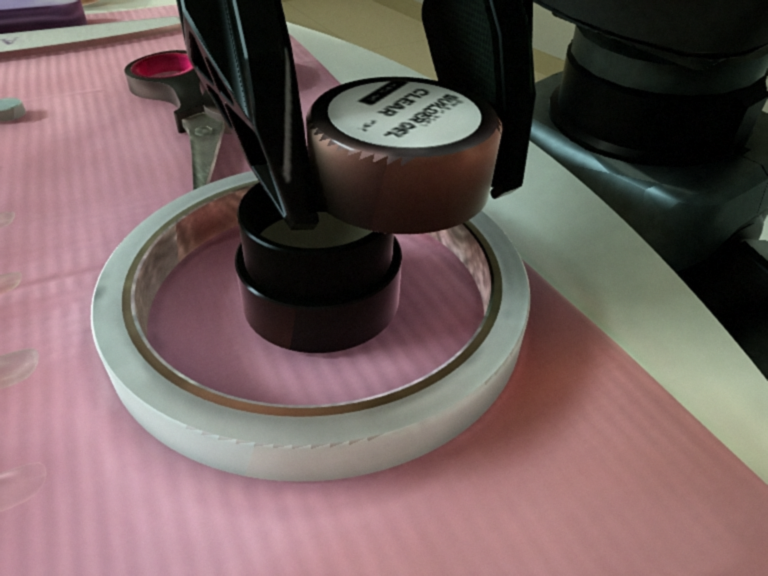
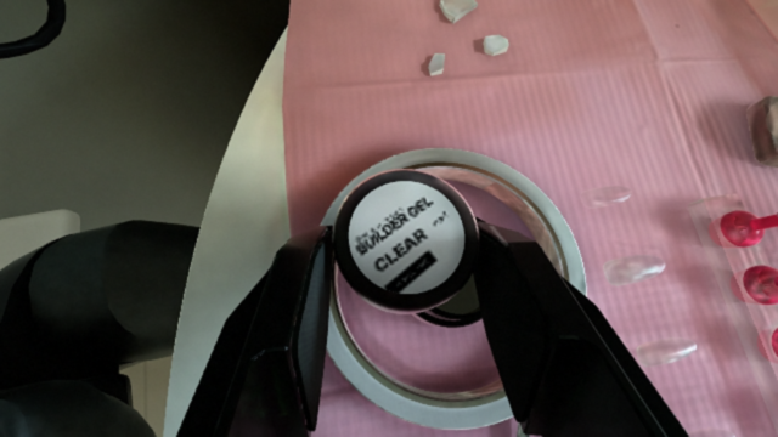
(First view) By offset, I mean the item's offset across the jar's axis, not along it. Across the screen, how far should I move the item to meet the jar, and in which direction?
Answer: 17.1 mm to the left
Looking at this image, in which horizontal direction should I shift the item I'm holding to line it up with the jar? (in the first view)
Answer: To the left.
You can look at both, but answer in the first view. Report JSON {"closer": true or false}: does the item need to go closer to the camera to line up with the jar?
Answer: {"closer": true}
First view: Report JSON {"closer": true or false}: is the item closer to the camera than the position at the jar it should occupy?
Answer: {"closer": false}
